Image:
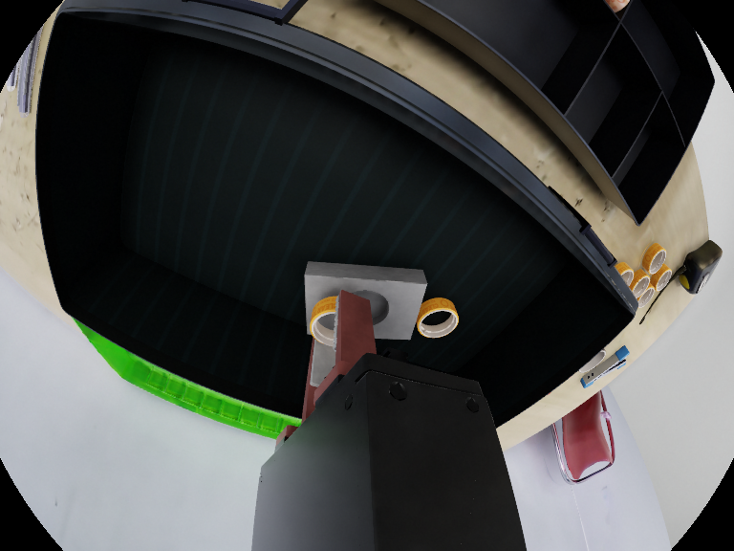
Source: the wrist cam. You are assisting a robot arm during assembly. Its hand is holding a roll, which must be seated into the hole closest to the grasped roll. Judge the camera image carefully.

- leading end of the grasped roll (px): [338, 315]
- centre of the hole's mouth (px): [364, 309]
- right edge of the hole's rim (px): [389, 309]
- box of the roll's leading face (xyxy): [312, 295, 364, 333]
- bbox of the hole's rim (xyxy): [339, 290, 389, 326]
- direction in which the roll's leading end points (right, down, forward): [-0.03, -0.58, 0.81]
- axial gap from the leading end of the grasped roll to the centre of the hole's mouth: 16 mm
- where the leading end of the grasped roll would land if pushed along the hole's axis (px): [339, 299]
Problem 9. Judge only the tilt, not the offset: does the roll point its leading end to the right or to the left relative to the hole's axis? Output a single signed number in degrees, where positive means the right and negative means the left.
0
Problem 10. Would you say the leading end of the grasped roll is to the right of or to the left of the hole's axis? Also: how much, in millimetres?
left, 18 mm
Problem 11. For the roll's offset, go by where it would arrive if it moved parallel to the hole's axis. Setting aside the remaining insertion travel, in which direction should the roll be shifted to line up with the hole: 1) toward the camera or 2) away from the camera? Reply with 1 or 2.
2
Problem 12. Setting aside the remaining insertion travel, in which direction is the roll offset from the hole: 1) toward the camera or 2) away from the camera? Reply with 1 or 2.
1
